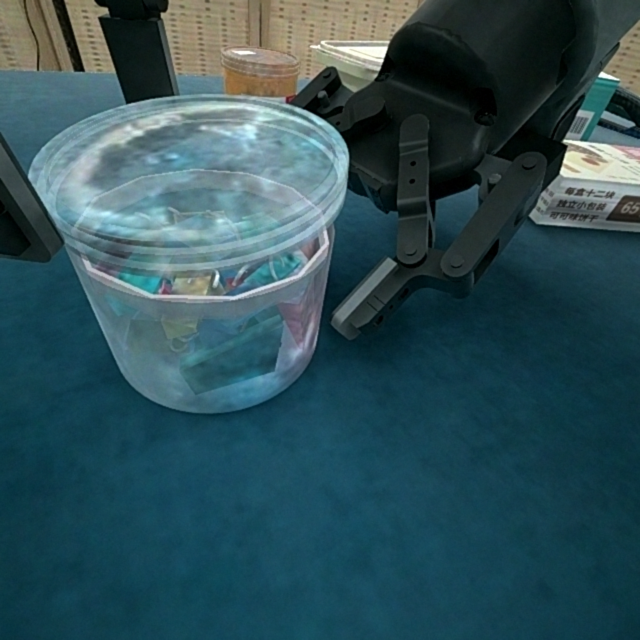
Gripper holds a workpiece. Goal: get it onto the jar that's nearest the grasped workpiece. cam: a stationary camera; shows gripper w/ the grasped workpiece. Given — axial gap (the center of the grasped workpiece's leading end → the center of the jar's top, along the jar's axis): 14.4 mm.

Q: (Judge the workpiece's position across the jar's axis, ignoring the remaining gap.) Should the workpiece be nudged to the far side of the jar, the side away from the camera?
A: No
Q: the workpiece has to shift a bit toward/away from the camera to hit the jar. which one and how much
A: toward, 1.9 mm
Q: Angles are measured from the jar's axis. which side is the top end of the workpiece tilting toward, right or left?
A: left
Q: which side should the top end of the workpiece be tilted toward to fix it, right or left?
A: right
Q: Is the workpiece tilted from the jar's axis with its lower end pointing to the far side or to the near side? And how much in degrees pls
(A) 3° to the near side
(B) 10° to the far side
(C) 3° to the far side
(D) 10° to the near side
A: C
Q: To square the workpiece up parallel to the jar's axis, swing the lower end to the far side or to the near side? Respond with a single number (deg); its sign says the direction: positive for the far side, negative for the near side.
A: -3
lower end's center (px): [206, 182]
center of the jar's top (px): [210, 220]
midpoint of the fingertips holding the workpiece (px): [114, 188]
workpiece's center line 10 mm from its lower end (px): [200, 154]
